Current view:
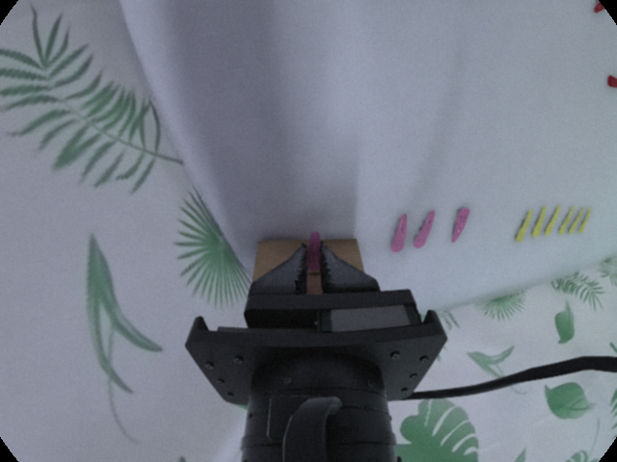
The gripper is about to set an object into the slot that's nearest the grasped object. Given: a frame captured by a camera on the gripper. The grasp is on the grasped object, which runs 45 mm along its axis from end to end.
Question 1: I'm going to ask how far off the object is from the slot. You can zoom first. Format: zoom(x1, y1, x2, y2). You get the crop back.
zoom(250, 190, 350, 290)
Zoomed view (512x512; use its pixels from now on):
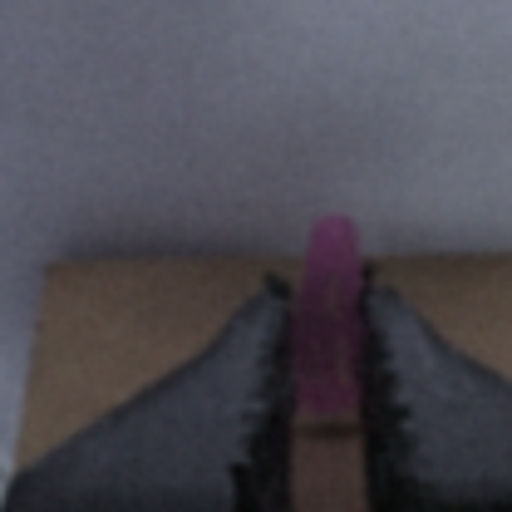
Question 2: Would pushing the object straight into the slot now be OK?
No. Swing the object's back end 10° farther from the camera, pivoting on its leading end. Move the object 2 mm farther from the camera. Then guide it straight in.
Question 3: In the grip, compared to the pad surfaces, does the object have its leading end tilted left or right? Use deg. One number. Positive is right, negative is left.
-2
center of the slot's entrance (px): (324, 432)
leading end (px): (325, 412)
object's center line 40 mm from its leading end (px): (334, 249)
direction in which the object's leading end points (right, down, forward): [-0.01, 0.64, 0.77]
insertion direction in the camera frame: [0.01, 0.77, 0.64]
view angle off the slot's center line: 40°
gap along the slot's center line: 7 mm
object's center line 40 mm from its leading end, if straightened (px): (327, 208)
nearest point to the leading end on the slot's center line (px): (324, 402)
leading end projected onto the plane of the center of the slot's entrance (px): (325, 443)
